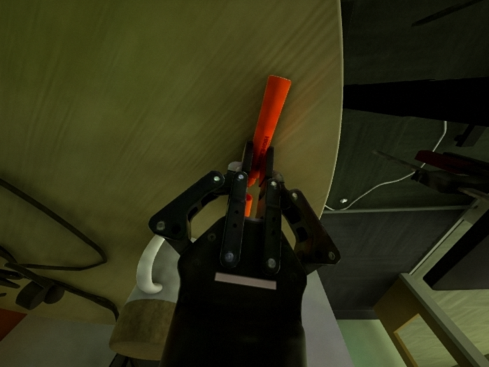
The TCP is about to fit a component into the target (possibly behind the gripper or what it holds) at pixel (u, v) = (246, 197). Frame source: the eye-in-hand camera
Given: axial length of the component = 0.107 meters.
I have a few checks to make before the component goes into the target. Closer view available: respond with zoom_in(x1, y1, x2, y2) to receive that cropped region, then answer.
zoom_in(180, 130, 280, 230)
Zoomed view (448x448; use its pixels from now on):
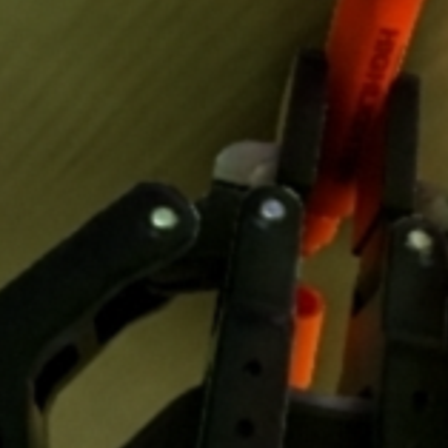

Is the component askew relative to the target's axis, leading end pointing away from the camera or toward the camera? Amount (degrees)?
Away, 1 deg

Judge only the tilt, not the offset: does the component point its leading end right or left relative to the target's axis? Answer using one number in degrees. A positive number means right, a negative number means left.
-7
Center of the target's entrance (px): (295, 301)
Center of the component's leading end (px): (301, 259)
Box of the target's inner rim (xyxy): [273, 287, 317, 315]
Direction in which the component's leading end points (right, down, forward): [-0.23, 0.81, 0.53]
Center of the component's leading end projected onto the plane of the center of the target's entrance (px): (295, 304)
